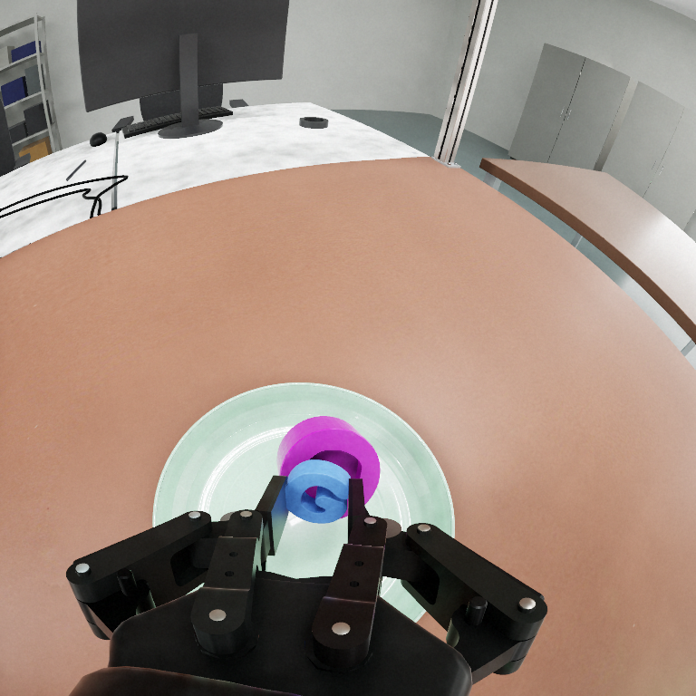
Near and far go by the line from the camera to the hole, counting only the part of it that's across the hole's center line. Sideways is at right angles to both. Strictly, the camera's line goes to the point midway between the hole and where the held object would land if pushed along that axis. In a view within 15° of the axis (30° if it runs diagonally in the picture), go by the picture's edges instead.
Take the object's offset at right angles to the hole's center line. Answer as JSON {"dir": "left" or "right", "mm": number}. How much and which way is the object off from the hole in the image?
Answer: {"dir": "left", "mm": 7.5}

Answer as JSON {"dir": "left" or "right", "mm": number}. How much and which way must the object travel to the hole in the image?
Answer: {"dir": "right", "mm": 7.5}

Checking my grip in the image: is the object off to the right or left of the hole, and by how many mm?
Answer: Left, 7.5 mm

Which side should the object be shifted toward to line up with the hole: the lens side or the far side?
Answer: the far side

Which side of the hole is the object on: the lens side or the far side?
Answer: the lens side

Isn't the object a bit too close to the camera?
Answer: Yes

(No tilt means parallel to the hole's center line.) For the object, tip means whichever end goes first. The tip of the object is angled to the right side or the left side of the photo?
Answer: It is angled to the right side.

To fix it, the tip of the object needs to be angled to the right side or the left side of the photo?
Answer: It needs to be angled to the left side.

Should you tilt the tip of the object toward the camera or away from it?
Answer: away

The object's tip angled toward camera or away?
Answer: toward
